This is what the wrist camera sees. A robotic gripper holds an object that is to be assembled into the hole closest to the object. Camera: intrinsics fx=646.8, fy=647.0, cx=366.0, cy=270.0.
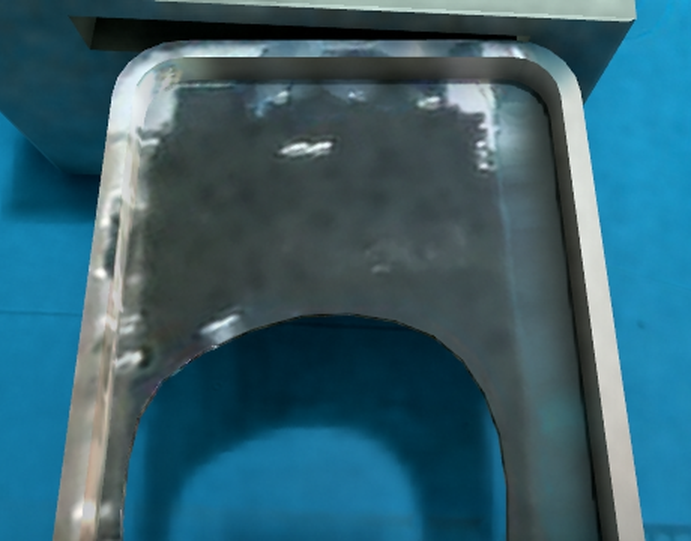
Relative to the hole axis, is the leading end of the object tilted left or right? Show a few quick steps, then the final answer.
Leading end at (348,54)
50 mm back along its center line: (349,323)
If it were straight, that would be at (331,325)
The difference has a component of 17.8 px right
At about 6.37 px/mm, that's 17.8 / 6.37 = 2.8 mm
Its tail end leans asin(2.8 / 50) = 3° that way, so its leading end points left
So: Left

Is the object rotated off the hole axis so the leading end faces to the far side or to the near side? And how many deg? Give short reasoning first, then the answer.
If it were straight, the object would be seen about 54° from end-on
It's seen about 52° from end-on
Its tail end leans 54 - 52 = 2° to the near side, so its leading end points to the far side
So: Far side, 2 deg

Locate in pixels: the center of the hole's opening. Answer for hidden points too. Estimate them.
(301,43)

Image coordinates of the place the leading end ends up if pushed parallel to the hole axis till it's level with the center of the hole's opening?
(348,45)
